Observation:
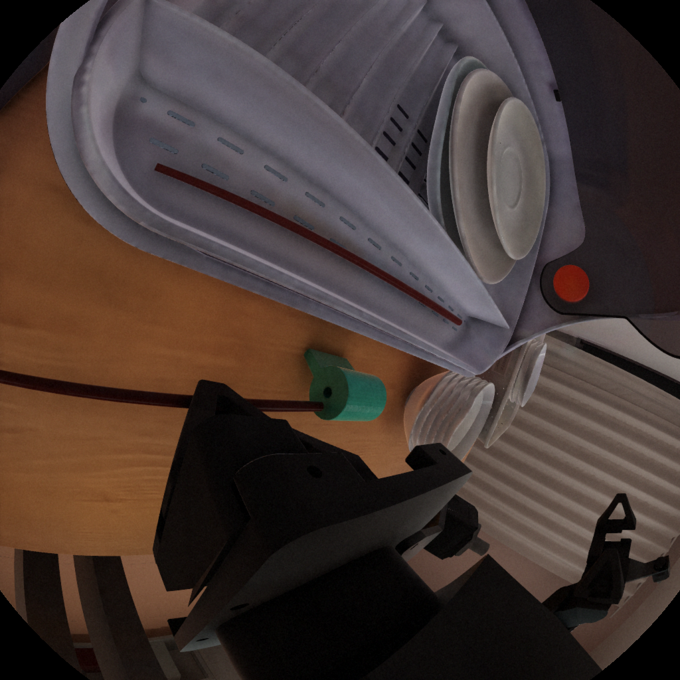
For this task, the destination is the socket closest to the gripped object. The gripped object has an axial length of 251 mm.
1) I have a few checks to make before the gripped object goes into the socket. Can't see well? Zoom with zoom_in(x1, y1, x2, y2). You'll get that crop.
zoom_in(270, 350, 370, 450)
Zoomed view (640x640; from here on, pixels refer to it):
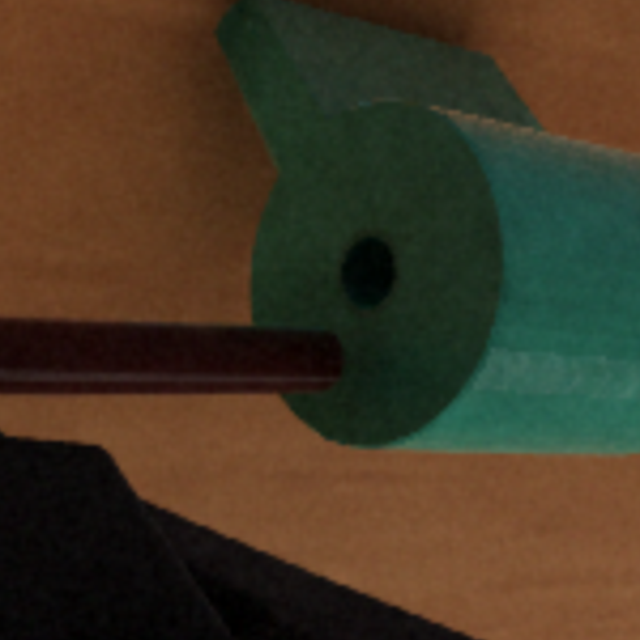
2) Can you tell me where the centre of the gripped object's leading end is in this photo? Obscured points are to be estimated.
(319, 359)
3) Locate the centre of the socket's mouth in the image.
(368, 272)
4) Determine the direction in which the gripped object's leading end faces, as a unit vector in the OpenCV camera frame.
[0.61, 0.17, 0.77]
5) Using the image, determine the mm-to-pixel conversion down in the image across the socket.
10.0
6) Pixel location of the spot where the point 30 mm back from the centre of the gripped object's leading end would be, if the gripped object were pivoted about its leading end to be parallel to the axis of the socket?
(74, 335)
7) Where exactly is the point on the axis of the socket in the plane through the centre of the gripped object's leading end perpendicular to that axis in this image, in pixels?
(338, 268)
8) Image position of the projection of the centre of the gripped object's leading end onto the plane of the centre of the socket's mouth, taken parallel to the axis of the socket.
(349, 362)
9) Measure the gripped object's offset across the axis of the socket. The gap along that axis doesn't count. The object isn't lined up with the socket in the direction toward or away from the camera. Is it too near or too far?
Too far
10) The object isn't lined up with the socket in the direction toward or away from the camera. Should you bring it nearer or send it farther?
Nearer
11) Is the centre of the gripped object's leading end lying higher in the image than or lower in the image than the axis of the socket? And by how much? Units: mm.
lower, 9.2 mm
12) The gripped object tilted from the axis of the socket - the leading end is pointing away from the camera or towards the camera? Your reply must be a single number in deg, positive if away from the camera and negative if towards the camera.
+4
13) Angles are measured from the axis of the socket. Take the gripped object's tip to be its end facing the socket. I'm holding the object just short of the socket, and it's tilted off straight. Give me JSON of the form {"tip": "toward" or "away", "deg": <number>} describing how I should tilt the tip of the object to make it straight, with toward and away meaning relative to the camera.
{"tip": "toward", "deg": 4}
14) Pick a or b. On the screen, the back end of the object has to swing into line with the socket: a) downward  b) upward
b
